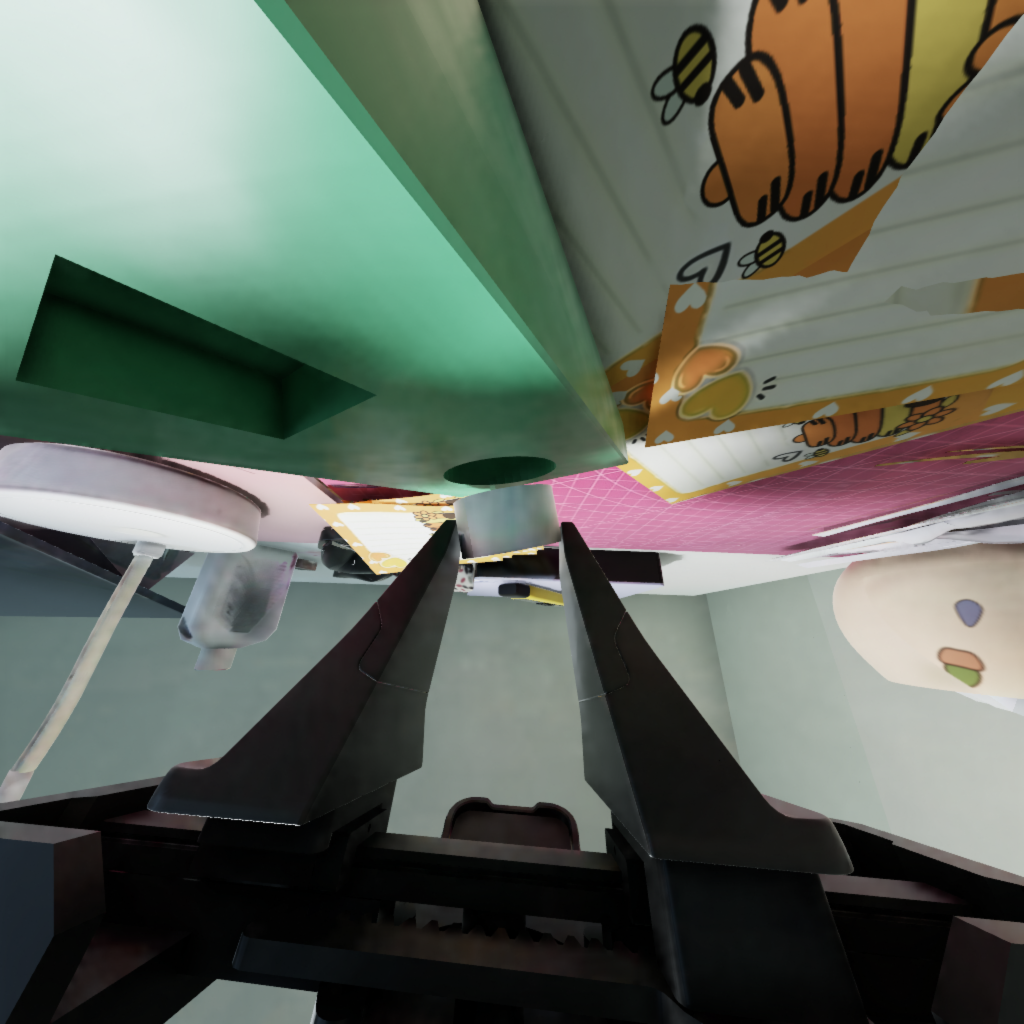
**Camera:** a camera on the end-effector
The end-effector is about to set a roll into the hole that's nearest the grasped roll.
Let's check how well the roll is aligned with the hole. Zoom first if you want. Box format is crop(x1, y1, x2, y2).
crop(410, 370, 610, 570)
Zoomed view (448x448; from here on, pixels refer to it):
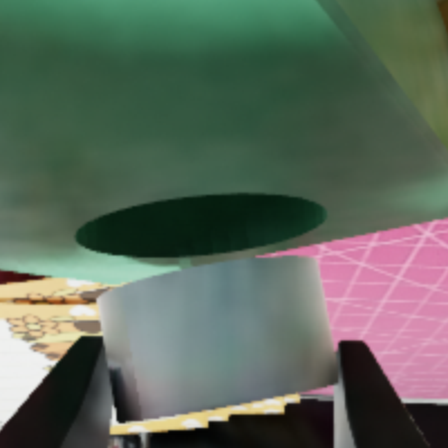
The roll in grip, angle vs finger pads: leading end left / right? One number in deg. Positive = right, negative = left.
-11
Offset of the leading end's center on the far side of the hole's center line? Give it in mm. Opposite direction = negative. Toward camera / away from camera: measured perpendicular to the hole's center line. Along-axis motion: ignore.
10.9
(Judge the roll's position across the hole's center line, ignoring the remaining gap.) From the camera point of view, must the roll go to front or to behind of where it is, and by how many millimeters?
To front, 10.9 mm
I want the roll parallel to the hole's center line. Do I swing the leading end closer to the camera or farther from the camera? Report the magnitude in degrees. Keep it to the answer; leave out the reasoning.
1° farther
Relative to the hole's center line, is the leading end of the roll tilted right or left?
Left
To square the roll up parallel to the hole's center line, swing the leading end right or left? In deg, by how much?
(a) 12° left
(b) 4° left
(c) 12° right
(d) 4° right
d
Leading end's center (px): [208, 283]
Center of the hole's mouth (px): [202, 231]
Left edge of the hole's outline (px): [77, 243]
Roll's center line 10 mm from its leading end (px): [219, 346]
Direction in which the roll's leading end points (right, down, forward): [-0.18, -0.98, 0.08]
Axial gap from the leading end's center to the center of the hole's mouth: 5.7 mm
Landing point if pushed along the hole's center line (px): [204, 247]
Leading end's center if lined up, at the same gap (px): [206, 271]
